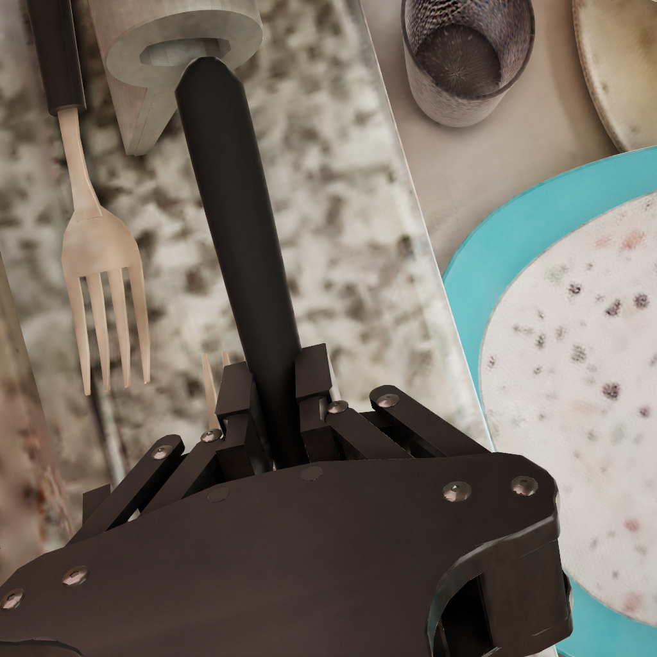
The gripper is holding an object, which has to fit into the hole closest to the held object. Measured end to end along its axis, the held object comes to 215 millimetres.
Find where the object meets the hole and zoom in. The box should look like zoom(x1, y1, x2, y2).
zoom(30, 0, 410, 380)
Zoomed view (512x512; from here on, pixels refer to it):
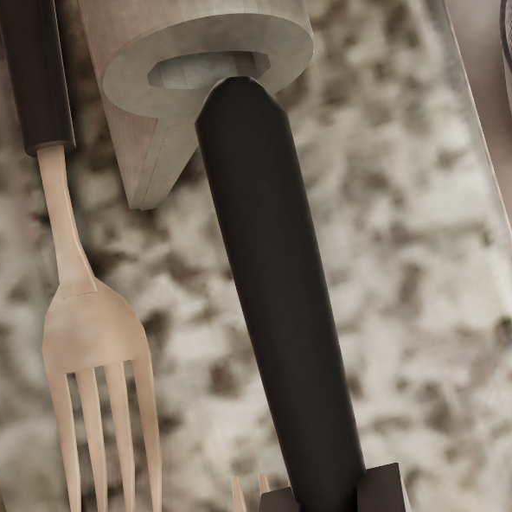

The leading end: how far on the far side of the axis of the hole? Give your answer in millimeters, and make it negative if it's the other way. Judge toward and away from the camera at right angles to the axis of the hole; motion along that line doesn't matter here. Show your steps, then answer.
Leading end at (233, 87), hole at (210, 70)
Gap along the axis ≈ 1.8 mm
Pushed straight in, it lands at (230, 77)
Its miss has a component of 11.3 px farther from the camera
Scale that way ≈ 2.63 px/mm
Offset = 11.3 / 2.63 = 4.3 mm
Answer: 4.3

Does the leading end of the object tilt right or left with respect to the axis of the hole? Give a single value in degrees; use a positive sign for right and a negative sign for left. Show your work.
Leading end at (233, 87)
50 mm back along its center line: (301, 365)
If it were straight, that would be at (306, 365)
The difference has a component of 5.3 px left
At about 5.91 px/mm, that's 5.3 / 5.91 = 0.9 mm
Its rear end leans asin(0.9 / 50) = 1° that way, so its leading end points right
Answer: 1

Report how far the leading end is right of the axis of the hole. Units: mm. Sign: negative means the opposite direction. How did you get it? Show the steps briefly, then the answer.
Leading end at (233, 87), hole at (210, 70)
Gap along the axis ≈ 1.8 mm
Pushed straight in, it lands at (230, 77)
Its miss has a component of 17.7 px right
Scale that way ≈ 5.87 px/mm
Offset = 17.7 / 5.87 = 3.0 mm
Answer: 3.0
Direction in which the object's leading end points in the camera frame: [-0.24, -0.97, 0.07]
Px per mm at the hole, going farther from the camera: 2.7
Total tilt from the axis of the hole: 1 degree
